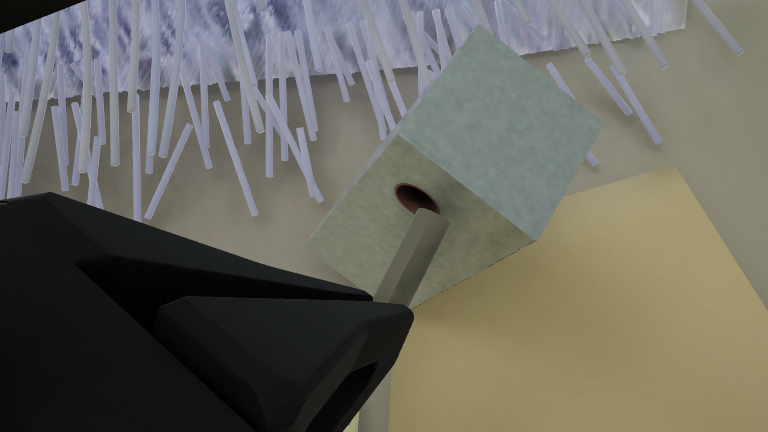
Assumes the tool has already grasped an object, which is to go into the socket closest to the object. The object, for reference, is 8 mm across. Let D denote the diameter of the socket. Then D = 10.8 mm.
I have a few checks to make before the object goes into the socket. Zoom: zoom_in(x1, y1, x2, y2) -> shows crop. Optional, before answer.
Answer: zoom_in(360, 160, 530, 330)
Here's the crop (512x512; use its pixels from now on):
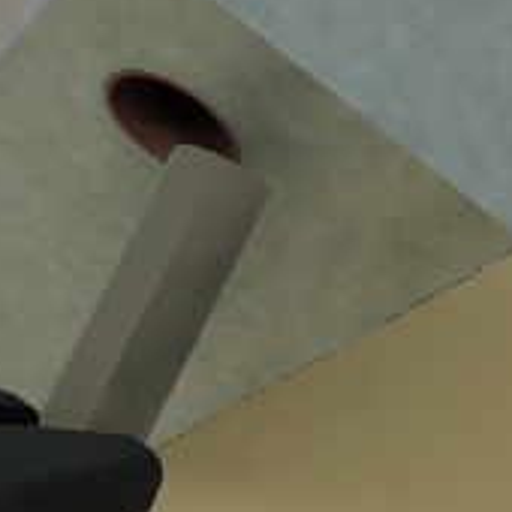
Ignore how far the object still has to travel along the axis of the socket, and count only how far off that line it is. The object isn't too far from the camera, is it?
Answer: No, it isn't.
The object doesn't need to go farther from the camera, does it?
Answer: Yes, it does.
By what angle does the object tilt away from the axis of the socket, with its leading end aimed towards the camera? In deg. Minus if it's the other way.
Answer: 16
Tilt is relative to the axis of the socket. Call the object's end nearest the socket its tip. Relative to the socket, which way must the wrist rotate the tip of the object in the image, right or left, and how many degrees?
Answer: Right, 7 degrees
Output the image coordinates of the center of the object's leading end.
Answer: (224,168)
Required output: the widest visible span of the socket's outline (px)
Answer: 140
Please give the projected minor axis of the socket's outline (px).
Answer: 67
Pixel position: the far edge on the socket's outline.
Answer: (153,151)
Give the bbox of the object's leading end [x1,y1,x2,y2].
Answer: [176, 142, 272, 193]
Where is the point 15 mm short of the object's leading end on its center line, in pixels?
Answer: (134,345)
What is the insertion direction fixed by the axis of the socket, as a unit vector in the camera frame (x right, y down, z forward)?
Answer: [0.52, -0.73, 0.44]
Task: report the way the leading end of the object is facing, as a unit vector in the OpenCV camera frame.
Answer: [0.45, -0.87, 0.17]
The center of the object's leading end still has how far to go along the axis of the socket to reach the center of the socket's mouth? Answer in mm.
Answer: 3.1 mm
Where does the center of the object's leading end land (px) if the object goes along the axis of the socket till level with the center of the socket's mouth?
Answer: (244,138)
